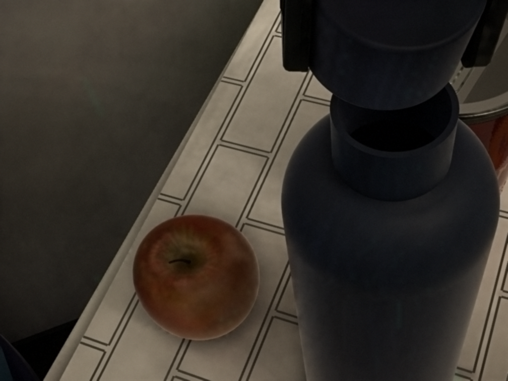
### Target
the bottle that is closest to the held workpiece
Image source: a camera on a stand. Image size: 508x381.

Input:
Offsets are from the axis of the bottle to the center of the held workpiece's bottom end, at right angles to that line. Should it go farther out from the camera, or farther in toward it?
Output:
Farther in toward the camera, 4 mm.
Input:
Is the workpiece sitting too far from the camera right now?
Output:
Yes
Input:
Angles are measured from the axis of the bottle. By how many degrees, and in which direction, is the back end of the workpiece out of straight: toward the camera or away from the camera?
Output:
10.2°, toward the camera
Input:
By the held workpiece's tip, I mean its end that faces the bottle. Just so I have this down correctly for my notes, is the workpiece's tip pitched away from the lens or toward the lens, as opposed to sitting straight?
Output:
Away
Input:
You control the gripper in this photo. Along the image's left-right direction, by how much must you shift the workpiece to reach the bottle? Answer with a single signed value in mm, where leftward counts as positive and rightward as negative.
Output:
-5 mm
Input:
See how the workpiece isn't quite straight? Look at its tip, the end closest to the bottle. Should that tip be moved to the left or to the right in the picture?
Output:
Right
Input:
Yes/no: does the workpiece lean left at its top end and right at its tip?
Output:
no
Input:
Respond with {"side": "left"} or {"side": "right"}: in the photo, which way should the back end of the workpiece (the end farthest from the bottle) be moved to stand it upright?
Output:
{"side": "left"}
